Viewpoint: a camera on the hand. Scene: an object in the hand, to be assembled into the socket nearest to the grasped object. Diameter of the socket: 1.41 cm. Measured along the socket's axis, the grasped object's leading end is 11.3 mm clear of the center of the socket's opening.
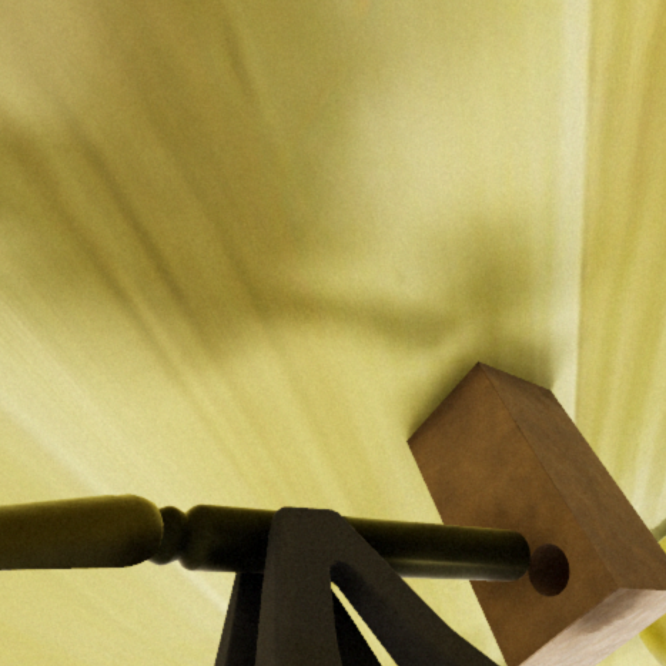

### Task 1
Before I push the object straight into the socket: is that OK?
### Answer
No. Tilt the object's rear end 2.5° up in the image, pivoting on its leading end. Move the object 3 mm down in the image and 4 mm closer to the camera. Then guide it straight in.
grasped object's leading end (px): (512, 555)
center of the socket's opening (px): (548, 569)
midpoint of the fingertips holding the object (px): (287, 530)
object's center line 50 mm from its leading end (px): (371, 550)
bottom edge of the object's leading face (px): (511, 581)
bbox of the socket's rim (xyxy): [528, 543, 569, 596]
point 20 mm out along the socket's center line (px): (503, 566)
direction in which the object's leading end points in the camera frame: [0.72, 0.23, 0.66]
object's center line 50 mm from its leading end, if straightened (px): (373, 541)
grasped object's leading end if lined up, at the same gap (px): (523, 567)
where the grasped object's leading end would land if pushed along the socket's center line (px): (536, 557)
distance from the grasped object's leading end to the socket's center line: 5 mm
